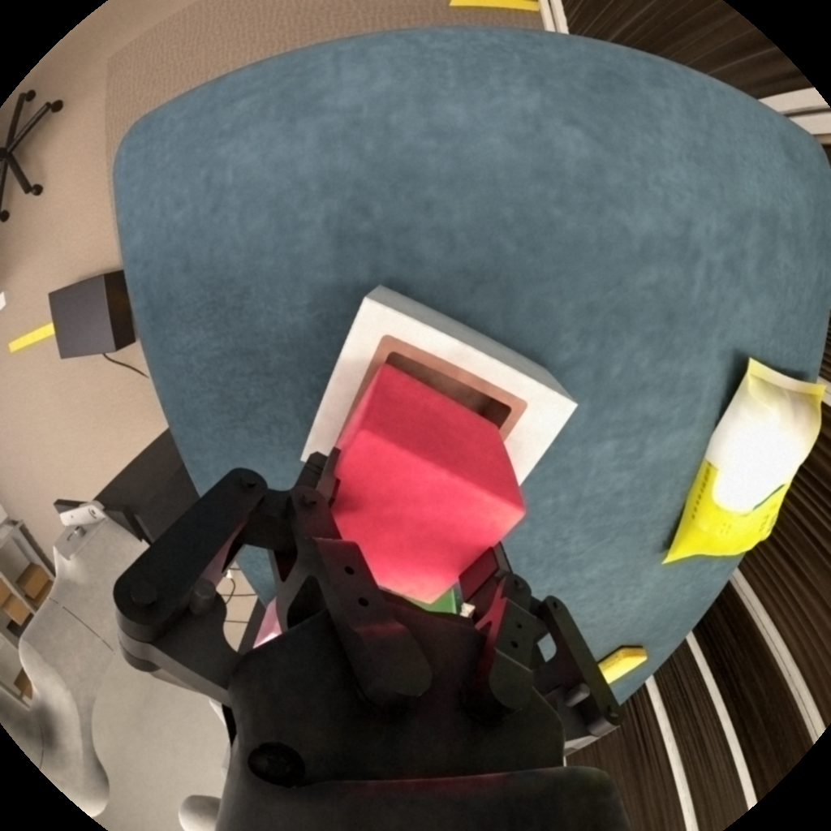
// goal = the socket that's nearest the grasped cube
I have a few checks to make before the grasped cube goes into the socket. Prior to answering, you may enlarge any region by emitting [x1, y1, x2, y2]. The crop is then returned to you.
[230, 300, 540, 610]
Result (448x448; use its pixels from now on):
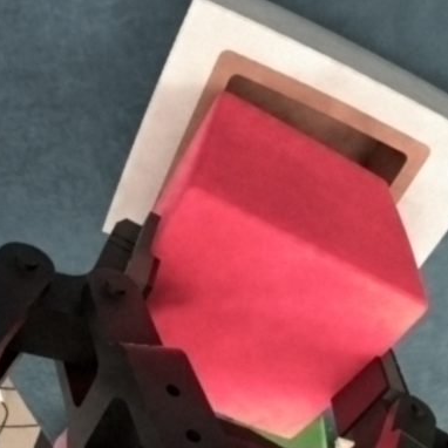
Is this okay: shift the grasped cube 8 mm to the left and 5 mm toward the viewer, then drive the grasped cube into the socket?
Not yet. That move goes the wrong way. Twist the grasped cube 5° anticlockwise, as seen from its rear end. Move the grasped cube 8 mm to the right and 5 mm toward the viewer. Then push it straight in.
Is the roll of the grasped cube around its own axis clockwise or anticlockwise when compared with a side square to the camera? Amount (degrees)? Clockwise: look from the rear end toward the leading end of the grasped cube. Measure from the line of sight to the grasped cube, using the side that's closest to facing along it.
26° clockwise
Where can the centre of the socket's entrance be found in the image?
(280, 193)
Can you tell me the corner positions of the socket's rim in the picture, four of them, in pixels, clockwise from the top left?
(233, 70), (410, 155), (318, 291), (161, 228)
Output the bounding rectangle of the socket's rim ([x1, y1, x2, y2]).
[161, 70, 410, 291]
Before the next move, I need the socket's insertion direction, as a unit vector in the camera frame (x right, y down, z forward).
[0.02, -0.45, 0.90]
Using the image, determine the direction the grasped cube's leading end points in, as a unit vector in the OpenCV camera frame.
[0.03, -0.45, 0.89]
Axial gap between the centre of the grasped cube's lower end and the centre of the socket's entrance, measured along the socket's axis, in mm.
2 mm
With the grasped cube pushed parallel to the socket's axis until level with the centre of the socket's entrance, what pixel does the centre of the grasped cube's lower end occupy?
(260, 204)
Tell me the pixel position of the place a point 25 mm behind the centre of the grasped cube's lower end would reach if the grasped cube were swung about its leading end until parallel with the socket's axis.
(257, 245)
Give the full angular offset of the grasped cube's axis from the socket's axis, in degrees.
1
